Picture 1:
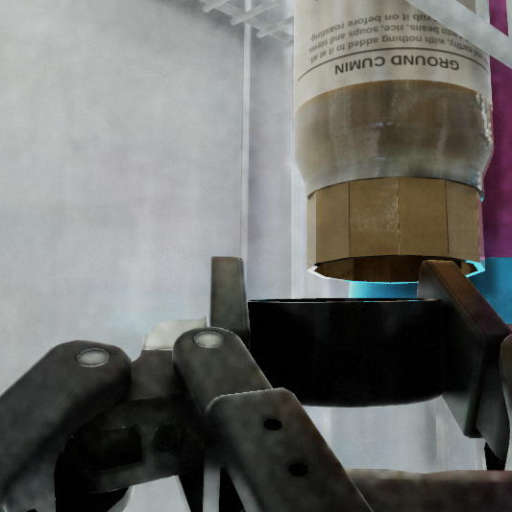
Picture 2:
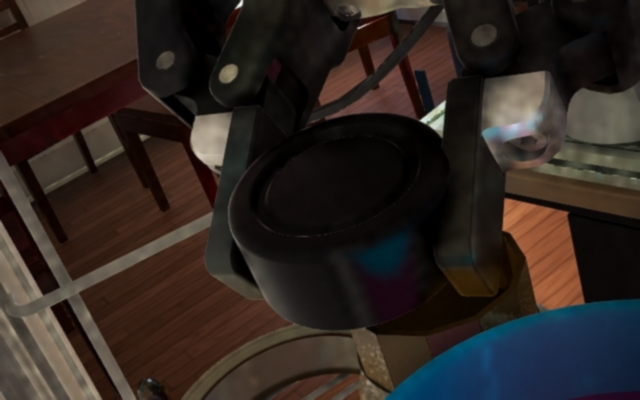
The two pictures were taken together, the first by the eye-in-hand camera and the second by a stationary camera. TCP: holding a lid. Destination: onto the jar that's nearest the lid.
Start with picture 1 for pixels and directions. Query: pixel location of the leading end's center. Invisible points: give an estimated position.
[337, 299]
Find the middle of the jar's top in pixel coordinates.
[395, 271]
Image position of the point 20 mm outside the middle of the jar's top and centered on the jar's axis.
[397, 365]
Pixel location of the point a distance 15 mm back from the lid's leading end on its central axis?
[339, 370]
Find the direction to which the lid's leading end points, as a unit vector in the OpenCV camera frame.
[-0.01, -0.99, 0.10]
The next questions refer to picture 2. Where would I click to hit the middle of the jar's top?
[429, 272]
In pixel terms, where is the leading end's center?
[361, 249]
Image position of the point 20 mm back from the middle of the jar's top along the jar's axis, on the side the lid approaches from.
[404, 188]
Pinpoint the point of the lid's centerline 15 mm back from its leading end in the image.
[340, 193]
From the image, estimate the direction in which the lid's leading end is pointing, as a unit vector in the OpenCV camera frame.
[0.30, 0.76, 0.58]
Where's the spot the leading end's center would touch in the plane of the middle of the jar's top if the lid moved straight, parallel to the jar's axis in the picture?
[370, 275]
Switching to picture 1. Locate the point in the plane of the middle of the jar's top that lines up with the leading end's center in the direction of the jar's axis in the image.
[337, 269]
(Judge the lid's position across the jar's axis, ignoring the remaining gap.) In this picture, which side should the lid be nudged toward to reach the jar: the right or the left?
It should be nudged toward the right.
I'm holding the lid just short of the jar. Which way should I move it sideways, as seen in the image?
Right.
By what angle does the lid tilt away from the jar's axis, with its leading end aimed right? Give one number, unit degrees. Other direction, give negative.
-0.8
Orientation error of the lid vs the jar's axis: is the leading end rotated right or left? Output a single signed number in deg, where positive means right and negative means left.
-0.8
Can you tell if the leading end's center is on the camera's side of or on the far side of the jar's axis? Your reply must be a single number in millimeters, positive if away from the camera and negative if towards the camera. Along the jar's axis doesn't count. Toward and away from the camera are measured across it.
-2.8
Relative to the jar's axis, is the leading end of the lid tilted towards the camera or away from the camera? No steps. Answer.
Towards
